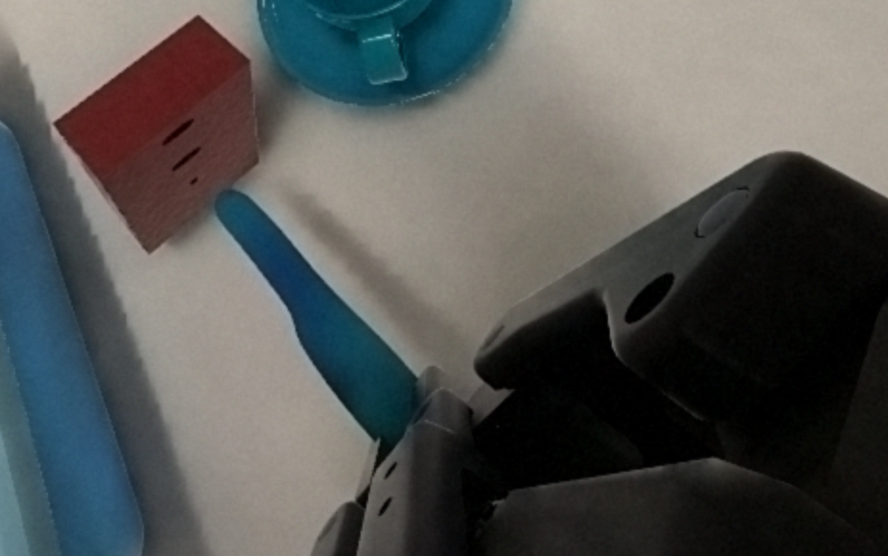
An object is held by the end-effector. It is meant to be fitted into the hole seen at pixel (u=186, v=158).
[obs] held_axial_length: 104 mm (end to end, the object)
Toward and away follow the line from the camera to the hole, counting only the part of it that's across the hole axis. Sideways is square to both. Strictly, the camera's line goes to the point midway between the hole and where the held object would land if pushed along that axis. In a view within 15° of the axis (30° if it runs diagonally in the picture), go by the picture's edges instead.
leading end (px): x=221, y=193
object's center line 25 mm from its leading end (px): x=265, y=246
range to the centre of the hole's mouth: 21.4 cm
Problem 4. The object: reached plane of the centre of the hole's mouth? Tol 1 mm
no
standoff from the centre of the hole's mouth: 21 mm
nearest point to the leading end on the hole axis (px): x=227, y=202
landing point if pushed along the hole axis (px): x=179, y=149
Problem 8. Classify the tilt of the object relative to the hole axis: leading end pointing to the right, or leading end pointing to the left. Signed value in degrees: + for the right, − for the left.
2
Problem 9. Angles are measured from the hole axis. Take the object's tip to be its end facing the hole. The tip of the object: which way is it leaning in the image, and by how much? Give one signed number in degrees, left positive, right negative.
-2°
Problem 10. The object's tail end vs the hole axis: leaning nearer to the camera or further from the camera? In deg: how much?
nearer, 21°
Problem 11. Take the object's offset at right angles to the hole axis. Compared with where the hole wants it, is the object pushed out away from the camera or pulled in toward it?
Pulled in
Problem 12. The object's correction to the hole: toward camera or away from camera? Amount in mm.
Away from camera, 10 mm.
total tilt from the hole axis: 21°
